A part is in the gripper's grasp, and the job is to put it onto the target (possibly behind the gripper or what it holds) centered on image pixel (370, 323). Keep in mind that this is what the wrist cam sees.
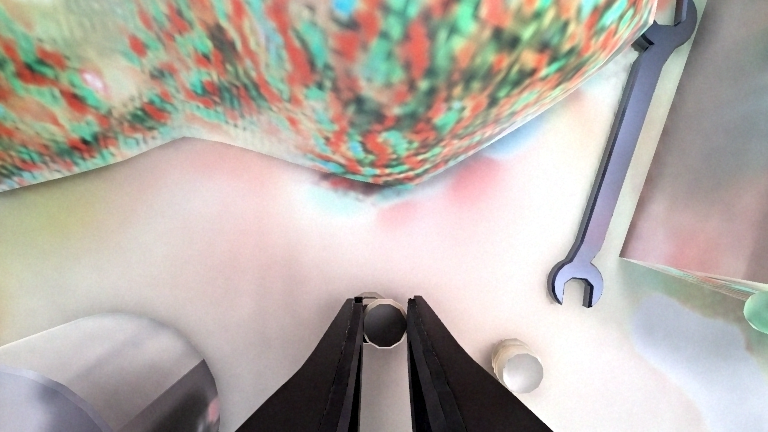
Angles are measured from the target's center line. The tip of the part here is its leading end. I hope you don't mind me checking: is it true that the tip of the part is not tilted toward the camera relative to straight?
Yes
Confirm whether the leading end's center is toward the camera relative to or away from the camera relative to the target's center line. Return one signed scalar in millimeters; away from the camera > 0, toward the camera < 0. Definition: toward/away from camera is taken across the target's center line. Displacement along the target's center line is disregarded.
-1.9
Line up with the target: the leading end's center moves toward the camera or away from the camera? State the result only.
Away
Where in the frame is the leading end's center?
(384, 321)
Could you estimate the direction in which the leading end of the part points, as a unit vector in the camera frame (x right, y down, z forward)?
[-0.02, 0.08, 1.00]
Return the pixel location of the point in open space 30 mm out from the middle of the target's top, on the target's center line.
(366, 369)
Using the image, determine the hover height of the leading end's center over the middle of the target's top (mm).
2.9 mm
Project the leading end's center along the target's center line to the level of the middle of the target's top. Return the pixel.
(384, 318)
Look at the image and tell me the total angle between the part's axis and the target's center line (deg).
5°
